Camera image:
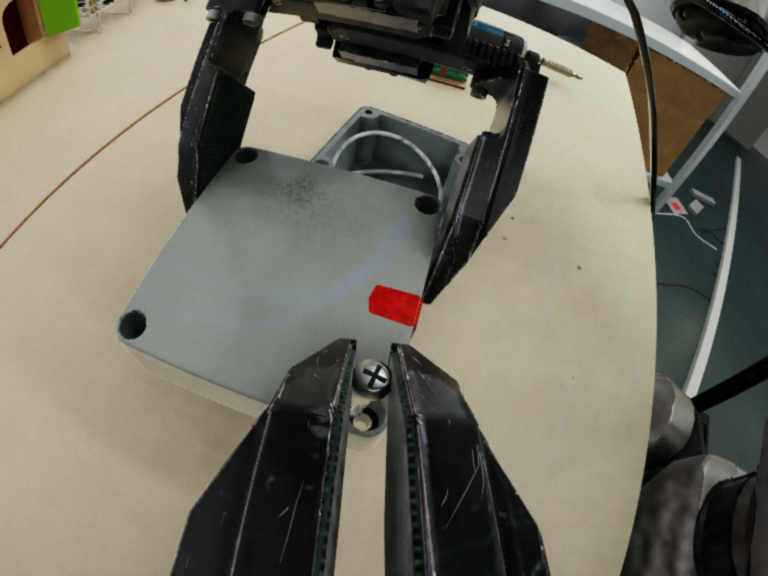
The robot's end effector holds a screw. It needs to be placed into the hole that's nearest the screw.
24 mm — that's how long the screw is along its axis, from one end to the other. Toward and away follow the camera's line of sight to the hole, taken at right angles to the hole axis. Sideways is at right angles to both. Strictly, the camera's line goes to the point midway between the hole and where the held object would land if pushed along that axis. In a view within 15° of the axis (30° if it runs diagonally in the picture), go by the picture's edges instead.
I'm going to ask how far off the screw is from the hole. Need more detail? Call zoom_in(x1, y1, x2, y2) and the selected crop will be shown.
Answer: zoom_in(290, 340, 400, 450)
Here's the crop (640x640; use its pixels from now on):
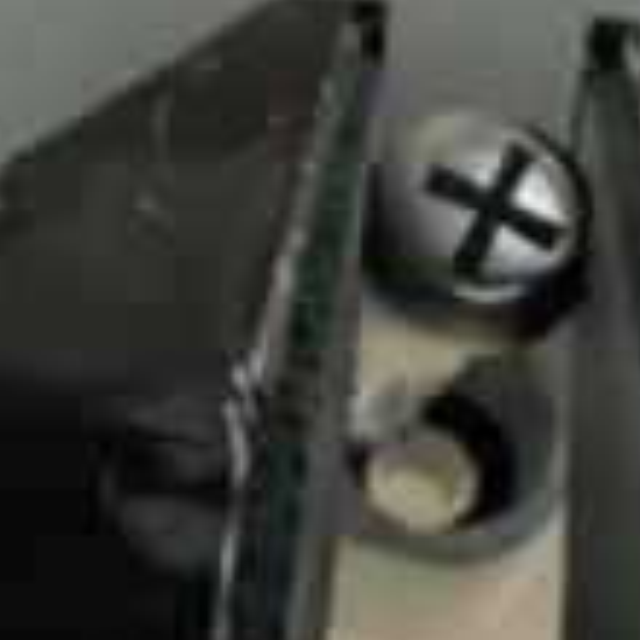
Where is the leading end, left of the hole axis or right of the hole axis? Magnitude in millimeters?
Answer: 3.4 mm left
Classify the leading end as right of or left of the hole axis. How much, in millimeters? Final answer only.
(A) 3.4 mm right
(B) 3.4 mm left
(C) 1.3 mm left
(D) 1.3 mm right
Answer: B
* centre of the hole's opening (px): (444,425)
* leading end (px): (358,402)
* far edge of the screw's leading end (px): (379,353)
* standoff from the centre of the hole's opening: 1.6 mm
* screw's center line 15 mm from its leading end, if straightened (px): (400,284)
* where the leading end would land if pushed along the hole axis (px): (354,412)
